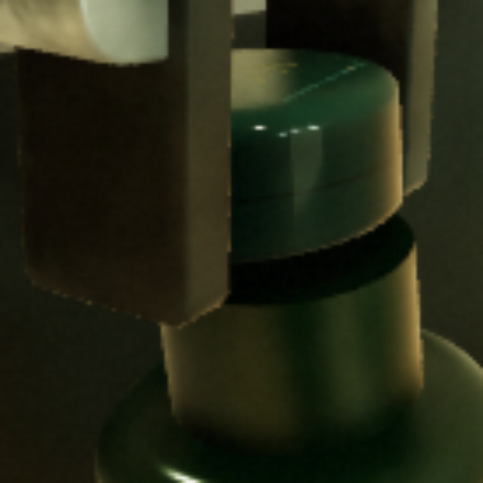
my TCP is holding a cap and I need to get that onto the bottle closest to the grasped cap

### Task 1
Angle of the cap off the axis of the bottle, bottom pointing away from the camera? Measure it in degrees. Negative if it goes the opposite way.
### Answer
-4.5
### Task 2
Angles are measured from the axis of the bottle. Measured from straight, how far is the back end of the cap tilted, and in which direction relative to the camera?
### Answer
4.5°, away from the camera
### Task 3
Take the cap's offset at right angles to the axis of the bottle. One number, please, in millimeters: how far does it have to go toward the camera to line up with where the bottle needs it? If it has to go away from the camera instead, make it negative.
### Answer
+3.6 mm
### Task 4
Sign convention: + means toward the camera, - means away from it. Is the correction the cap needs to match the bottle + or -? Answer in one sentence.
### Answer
The correction is +.
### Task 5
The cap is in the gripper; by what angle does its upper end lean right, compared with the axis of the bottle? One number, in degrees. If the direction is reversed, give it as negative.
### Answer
0.9
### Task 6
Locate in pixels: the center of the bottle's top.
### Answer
[284, 245]
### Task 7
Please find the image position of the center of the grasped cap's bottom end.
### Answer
[237, 208]
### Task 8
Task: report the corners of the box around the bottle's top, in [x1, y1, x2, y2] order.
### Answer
[152, 196, 413, 306]
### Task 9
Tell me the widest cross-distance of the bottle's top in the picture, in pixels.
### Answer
262 px
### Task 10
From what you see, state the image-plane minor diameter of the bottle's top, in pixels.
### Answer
107 px
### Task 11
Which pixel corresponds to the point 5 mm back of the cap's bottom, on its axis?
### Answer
[234, 168]
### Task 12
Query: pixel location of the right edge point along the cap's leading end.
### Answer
[401, 193]
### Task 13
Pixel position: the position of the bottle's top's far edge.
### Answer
[277, 197]
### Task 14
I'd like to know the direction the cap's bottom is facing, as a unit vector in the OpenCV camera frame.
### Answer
[0.05, 0.96, 0.27]
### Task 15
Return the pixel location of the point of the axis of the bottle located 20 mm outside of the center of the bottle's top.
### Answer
[267, 83]
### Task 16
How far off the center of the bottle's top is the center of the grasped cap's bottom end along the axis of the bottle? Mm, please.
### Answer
3.9 mm
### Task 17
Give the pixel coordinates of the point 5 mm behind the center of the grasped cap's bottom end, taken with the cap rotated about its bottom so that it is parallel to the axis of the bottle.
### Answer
[233, 169]
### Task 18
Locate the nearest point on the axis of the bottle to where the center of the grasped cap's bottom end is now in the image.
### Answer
[281, 215]
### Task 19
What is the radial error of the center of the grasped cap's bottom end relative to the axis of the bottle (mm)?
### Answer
6.1 mm
